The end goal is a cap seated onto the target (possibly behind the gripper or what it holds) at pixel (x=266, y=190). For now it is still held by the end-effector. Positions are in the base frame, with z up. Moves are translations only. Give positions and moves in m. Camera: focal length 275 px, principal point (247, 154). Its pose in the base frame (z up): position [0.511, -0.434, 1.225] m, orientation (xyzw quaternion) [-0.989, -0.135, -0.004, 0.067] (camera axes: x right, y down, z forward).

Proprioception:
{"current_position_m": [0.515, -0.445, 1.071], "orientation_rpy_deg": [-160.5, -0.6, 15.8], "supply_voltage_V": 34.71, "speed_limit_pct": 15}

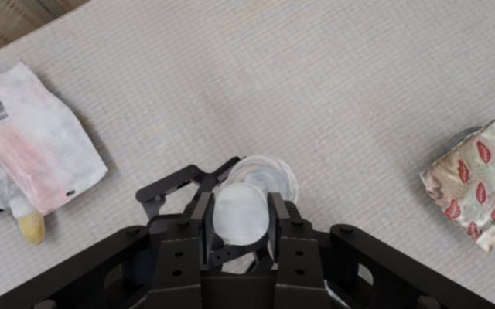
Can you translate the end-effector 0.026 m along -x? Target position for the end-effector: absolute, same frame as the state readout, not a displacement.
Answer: [0.489, -0.445, 1.071]
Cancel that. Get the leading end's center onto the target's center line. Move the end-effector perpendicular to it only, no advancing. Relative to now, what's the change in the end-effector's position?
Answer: [0.013, 0.014, 0.000]
